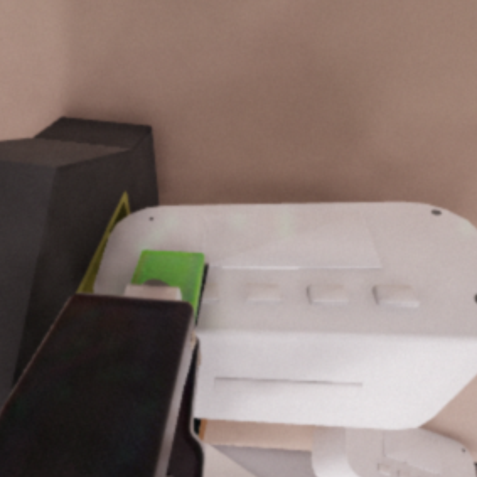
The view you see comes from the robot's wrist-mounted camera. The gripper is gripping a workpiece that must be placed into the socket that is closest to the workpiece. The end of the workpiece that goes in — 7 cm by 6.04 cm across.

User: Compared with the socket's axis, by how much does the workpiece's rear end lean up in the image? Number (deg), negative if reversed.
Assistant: +10
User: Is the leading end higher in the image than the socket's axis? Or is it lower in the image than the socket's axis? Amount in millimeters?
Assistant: 1.8 mm higher
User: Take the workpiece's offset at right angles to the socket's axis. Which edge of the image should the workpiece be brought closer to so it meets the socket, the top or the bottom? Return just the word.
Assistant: bottom
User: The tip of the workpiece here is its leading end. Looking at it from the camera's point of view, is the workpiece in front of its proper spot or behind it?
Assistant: front
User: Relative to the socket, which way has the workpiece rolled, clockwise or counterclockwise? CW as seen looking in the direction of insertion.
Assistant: Clockwise
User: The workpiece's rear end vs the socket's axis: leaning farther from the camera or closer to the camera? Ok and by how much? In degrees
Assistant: 4° farther
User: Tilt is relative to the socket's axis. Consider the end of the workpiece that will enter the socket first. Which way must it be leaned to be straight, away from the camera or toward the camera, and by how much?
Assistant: Away from the camera, 4°
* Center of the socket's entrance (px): (108, 312)
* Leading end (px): (114, 309)
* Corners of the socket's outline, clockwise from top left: (124, 200), (141, 289), (95, 413), (52, 353)
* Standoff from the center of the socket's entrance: 4.9 mm
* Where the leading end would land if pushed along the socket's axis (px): (104, 307)
